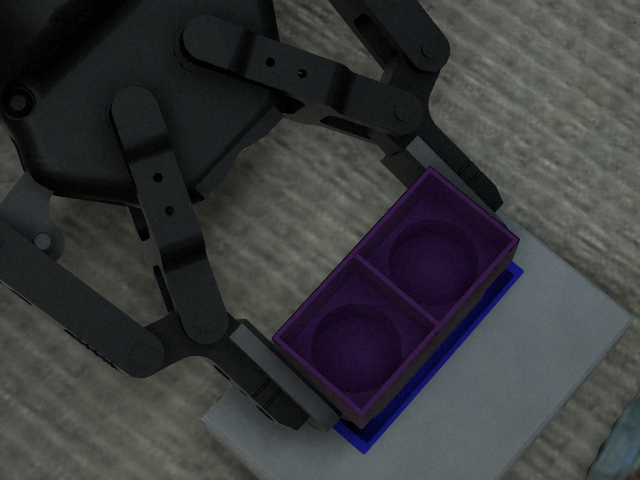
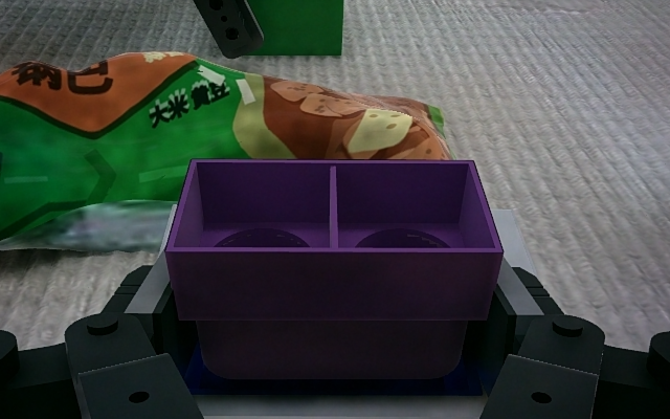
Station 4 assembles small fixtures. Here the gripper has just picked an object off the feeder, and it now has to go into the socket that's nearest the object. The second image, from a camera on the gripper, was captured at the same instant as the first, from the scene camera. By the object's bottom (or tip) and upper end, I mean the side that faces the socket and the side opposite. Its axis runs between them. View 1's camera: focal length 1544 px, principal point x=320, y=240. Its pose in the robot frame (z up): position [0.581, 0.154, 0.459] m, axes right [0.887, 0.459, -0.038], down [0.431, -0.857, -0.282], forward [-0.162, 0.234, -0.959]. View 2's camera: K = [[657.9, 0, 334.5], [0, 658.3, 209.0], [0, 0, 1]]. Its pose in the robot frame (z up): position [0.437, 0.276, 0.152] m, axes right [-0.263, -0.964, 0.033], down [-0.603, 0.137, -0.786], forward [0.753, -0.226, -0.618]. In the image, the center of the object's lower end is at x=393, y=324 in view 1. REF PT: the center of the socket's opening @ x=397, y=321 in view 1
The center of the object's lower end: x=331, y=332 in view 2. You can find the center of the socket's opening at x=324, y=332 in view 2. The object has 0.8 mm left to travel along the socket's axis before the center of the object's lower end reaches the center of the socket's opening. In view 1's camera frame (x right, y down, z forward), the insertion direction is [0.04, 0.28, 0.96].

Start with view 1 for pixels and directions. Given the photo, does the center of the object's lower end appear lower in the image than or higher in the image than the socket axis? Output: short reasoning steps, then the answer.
Bottom at x=393, y=324, socket at x=397, y=321
Gap along the axis ≈ 0.8 mm
Pushed straight in, it lands at x=393, y=324
Its miss has a component of 2.9 px toward the bottom of the picture
Scale that way ≈ 3.43 px/mm
Offset = 2.9 / 3.43 = 0.8 mm
Final answer: lower
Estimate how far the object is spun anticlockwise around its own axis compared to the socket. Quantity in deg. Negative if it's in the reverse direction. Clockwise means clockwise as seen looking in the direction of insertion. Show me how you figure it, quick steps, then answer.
Across its bottom, its midline runs from x=355, y=292 to x=431, y=356
Matched to the socket, that would run from x=355, y=292 to x=431, y=356
So it's rolled about 0°
Final answer: 0
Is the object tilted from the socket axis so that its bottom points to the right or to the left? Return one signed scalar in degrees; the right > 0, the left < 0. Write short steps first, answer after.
Bottom at x=393, y=324
30 mm back along its center line: x=395, y=297
If it were straight, that would be at x=393, y=297
The difference has a component of 2.0 px to the right
At about 3.78 px/mm, that's 2.0 / 3.78 = 0.5 mm
Its upper end leans asin(0.5 / 30) = 1° that way, so its bottom points to the left
Final answer: -1
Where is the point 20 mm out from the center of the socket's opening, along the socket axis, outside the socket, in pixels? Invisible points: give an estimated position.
x=398, y=304
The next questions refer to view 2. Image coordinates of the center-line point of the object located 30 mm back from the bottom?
x=333, y=235
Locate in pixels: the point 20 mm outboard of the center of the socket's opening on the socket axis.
x=327, y=272
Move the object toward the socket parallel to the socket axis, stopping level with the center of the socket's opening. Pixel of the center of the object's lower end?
x=331, y=334
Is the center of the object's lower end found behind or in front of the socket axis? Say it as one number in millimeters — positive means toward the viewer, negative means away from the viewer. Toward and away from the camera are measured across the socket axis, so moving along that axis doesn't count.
0.4
